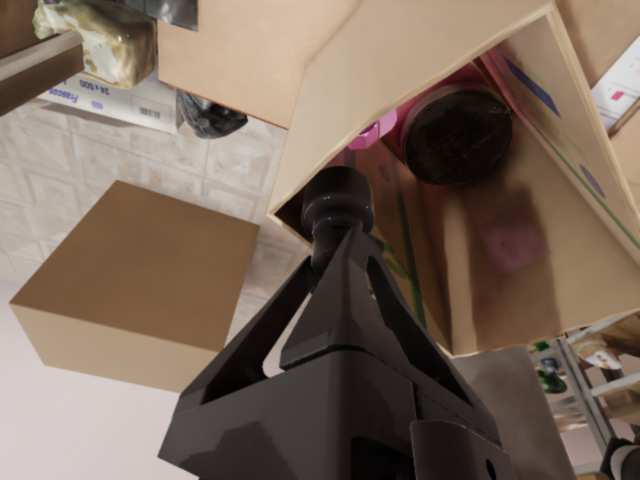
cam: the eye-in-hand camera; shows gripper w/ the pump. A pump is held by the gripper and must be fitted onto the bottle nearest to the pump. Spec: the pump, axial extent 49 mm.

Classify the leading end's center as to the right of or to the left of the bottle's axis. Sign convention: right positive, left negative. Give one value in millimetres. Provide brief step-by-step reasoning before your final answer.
Leading end at [338, 194], bottle at [358, 132]
Gap along the axis ≈ 65.5 mm
Pushed straight on, it lands at [342, 134]
Its miss has a component of 15.5 px left
Scale that way ≈ 1.52 px/mm
Offset = 15.5 / 1.52 = 10.2 mm
Answer: -10.2
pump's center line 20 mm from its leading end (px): [337, 220]
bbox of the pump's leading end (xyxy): [305, 166, 372, 219]
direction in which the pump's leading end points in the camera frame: [0.06, -0.71, 0.70]
